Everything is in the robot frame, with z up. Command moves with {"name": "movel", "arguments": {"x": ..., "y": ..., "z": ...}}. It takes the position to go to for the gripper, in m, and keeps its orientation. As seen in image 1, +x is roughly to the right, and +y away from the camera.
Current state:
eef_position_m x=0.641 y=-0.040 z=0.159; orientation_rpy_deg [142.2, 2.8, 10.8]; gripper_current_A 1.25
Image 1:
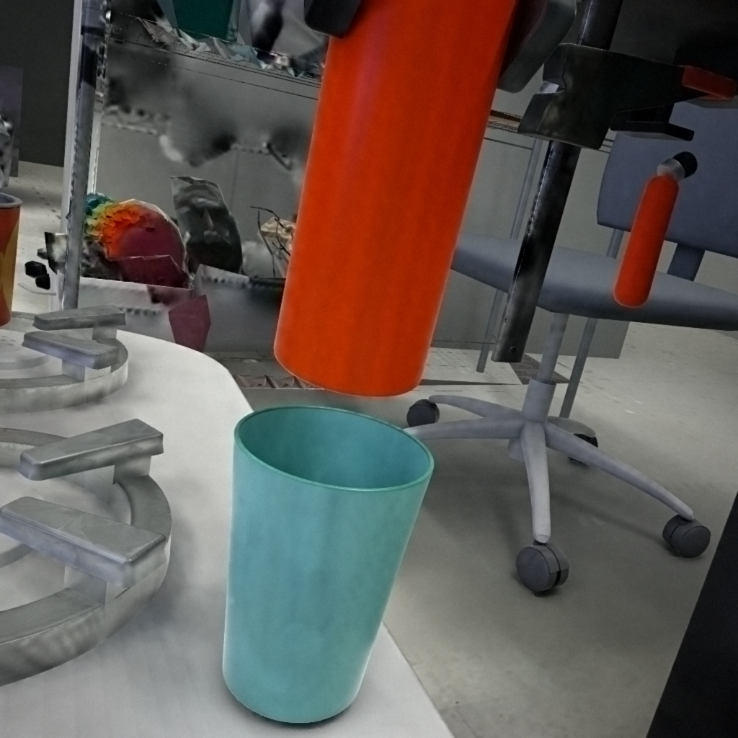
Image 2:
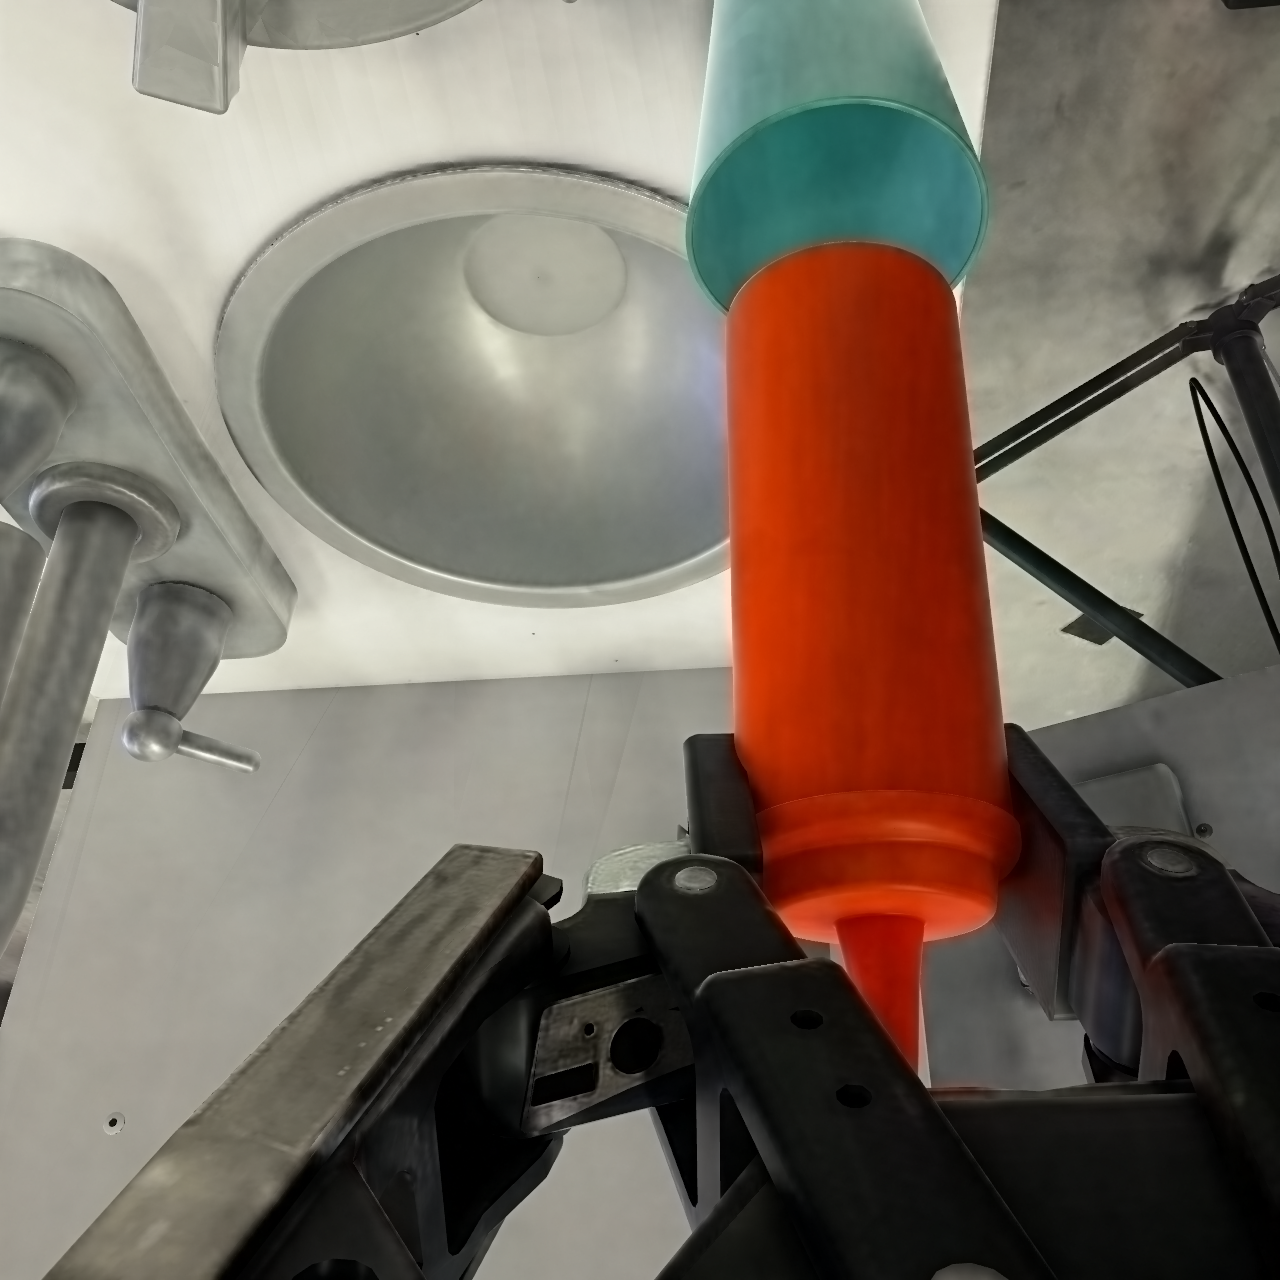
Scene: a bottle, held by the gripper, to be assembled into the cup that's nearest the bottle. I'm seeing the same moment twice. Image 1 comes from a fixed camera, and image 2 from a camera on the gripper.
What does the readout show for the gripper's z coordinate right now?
0.159 m
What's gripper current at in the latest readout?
1.25 A
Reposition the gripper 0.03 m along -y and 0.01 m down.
{"name": "movel", "arguments": {"x": 0.641, "y": -0.070, "z": 0.149}}
